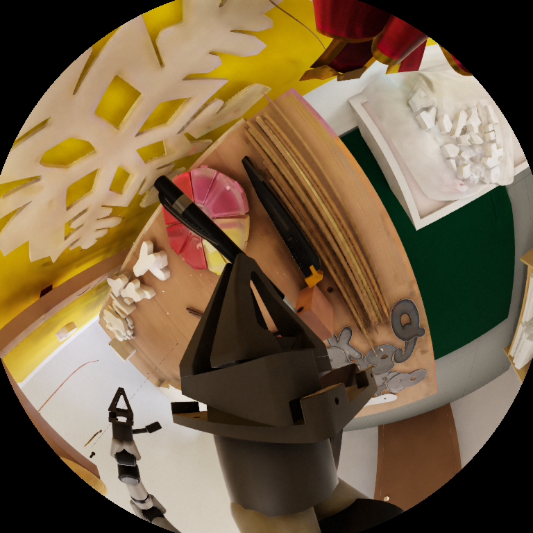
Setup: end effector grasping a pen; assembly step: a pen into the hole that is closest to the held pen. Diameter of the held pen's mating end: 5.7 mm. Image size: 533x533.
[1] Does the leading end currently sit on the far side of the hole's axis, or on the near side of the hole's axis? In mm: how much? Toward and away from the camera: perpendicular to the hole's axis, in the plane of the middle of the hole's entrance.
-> near side, 2.6 mm
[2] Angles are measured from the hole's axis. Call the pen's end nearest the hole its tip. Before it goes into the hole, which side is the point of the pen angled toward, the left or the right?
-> It's angled toward the right.
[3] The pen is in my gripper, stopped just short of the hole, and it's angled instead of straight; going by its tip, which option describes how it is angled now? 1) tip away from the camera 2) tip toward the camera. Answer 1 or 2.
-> 1
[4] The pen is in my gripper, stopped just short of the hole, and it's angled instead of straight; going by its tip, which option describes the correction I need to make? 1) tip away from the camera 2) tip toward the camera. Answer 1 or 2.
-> 2
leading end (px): (296, 312)
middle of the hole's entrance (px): (300, 309)
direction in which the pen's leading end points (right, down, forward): [0.67, 0.66, 0.33]
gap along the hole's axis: 1.6 mm
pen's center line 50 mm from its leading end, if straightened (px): (257, 267)
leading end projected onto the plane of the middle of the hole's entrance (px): (297, 313)
